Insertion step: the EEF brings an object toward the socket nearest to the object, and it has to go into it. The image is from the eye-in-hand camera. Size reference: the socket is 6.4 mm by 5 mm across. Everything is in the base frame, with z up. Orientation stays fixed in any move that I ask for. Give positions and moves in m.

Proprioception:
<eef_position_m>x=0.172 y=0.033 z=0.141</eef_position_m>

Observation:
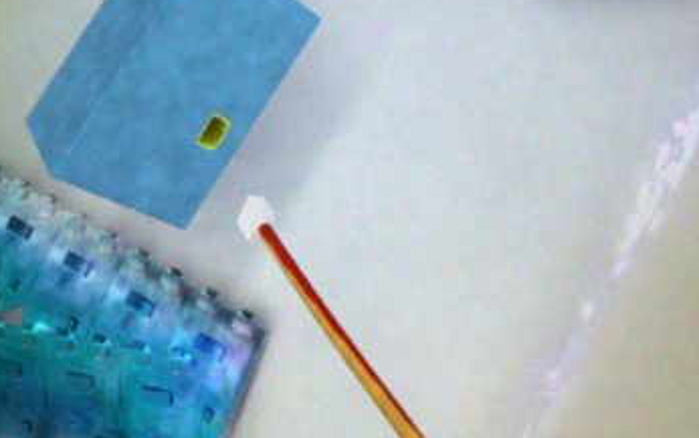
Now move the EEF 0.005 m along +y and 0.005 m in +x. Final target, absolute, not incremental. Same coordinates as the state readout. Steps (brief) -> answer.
Now at x=0.172 y=0.033 z=0.141
Move by x=0.005 y=0.005 z=0.000
x: 0.172 + 0.005 = 0.177
y: 0.033 + 0.005 = 0.038
z: 0.141 + 0.000 = 0.141
Final answer: x=0.177 y=0.038 z=0.141
